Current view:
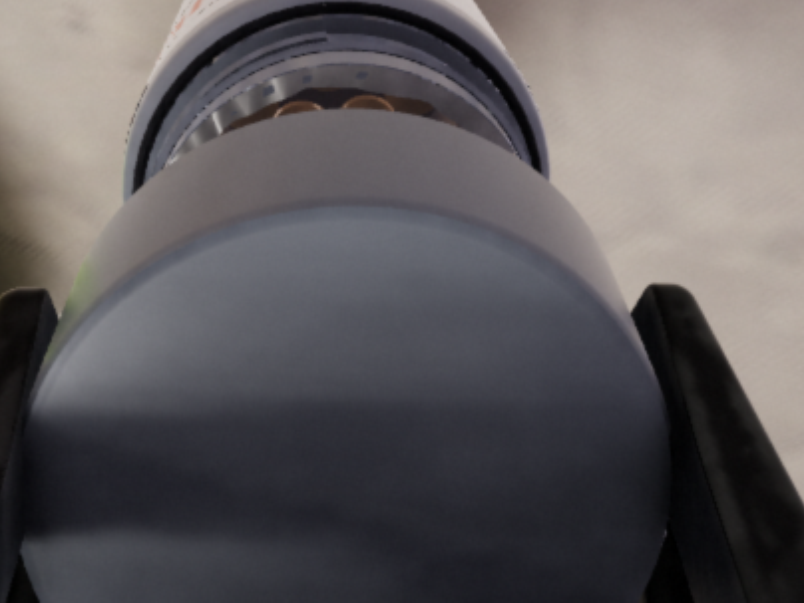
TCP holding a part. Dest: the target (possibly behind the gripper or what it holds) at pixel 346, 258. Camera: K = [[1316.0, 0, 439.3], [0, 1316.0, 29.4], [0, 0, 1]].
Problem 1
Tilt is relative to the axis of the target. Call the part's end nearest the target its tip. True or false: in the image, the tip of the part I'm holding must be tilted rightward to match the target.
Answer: False
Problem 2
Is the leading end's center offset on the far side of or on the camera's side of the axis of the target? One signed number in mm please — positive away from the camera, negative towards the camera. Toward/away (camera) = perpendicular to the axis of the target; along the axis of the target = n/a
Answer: +2.0
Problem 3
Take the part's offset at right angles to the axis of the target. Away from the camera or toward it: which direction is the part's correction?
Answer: Toward the camera.
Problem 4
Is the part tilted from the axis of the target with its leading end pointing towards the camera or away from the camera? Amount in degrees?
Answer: Towards, 4.4°
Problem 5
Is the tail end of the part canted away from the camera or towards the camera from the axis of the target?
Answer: Away
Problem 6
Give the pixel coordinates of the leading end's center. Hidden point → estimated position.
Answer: (347, 375)
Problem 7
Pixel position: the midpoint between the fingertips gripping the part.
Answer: (349, 322)
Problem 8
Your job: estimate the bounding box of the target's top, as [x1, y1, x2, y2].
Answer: [142, 66, 544, 441]
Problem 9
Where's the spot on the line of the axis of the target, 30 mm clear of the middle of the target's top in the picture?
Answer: (358, 402)
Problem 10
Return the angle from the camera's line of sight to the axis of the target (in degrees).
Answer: 22.1°
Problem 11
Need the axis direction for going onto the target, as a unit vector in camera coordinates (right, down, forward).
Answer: [-0.10, -0.21, 0.97]
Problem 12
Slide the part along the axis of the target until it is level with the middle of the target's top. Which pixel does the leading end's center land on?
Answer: (340, 278)
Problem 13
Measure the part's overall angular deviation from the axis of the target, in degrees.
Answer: 4.8°
